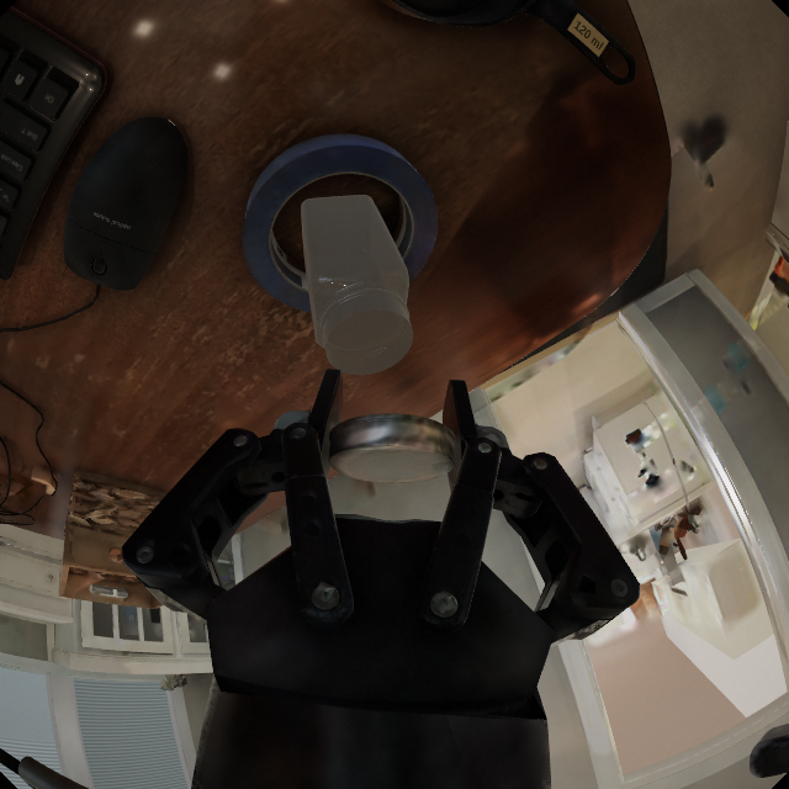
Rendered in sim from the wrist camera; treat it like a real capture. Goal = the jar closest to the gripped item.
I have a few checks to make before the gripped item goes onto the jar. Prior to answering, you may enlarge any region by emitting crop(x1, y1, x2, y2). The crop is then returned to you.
crop(240, 250, 540, 550)
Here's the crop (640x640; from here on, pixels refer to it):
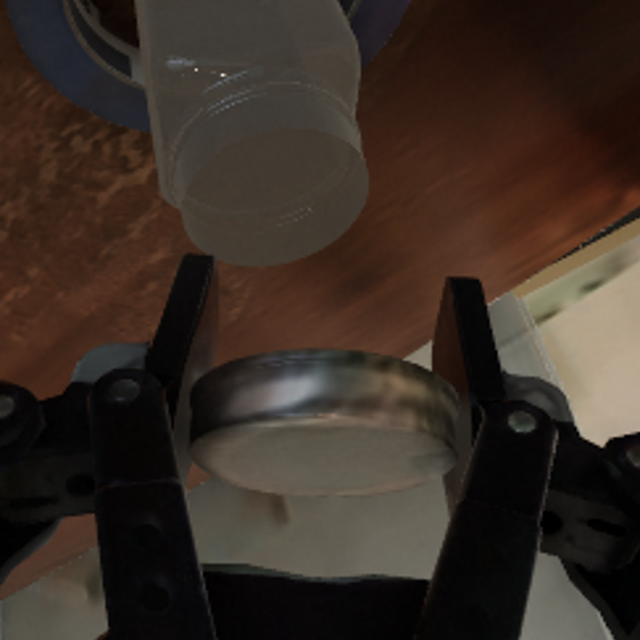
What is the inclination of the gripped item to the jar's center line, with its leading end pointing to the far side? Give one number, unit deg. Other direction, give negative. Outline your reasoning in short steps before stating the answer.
If it were straight, the gripped item would be seen about 62° from end-on
It's seen about 68° from end-on
Its back end leans 68 - 62 = 6° to the far side, so its leading end points to the near side
=> -6
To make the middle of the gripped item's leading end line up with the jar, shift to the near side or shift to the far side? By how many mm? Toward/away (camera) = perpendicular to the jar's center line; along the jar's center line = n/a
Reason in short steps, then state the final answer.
Leading end at (324,404), jar at (277,203)
Gap along the axis ≈ 39.3 mm
Pushed straight on, it lands at (277,234)
Its miss has a component of 29.8 px to the far side
Scale that way ≈ 3.47 px/mm
Offset = 29.8 / 3.47 = 8.6 mm
=> near side, 8.6 mm
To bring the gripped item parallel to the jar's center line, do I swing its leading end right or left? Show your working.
Leading end at (324,404)
10 mm back along its center line: (322,460)
If it were straight, that would be at (338,456)
The difference has a component of 16.9 px left
At about 6.12 px/mm, that's 16.9 / 6.12 = 2.8 mm
Its back end leans asin(2.8 / 10) = 16° that way, so its leading end points right
=> left
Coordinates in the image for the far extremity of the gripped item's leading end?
(340,447)
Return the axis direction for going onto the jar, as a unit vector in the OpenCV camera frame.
[-0.24, -0.78, 0.57]
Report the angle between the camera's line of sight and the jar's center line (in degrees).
47 deg
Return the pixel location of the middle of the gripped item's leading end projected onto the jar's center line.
(326,377)
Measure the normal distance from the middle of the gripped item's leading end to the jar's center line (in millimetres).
8.7 mm
